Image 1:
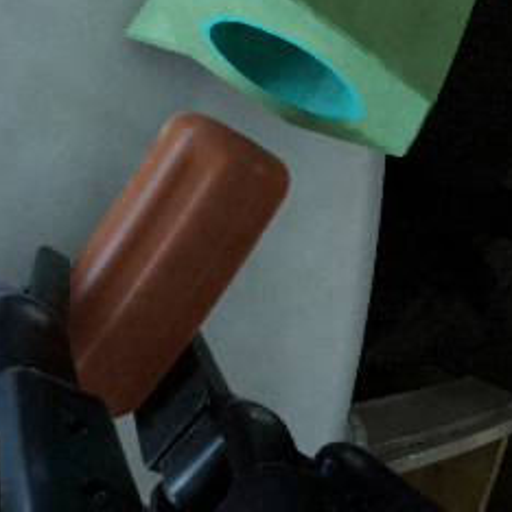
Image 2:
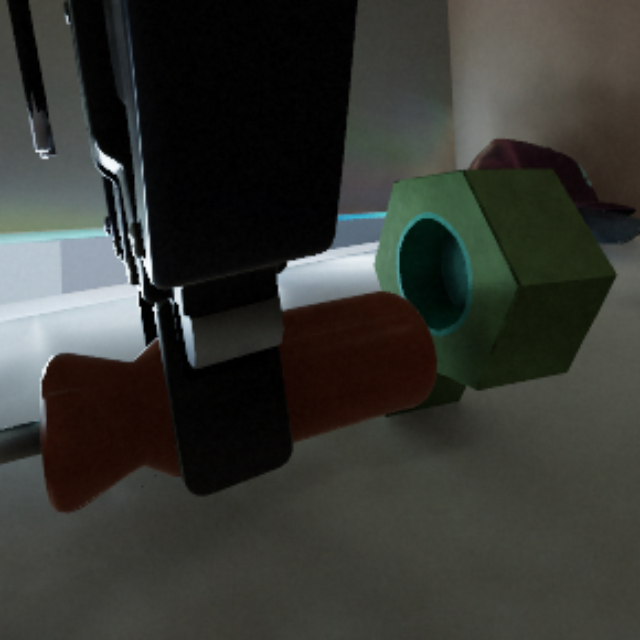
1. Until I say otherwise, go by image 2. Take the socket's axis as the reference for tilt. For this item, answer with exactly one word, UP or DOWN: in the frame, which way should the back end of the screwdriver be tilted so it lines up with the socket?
UP

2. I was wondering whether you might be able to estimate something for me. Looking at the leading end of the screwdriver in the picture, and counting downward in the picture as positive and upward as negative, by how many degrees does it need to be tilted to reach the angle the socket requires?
+4°

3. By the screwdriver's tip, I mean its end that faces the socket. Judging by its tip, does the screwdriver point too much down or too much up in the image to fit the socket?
up

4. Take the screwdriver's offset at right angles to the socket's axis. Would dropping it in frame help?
No
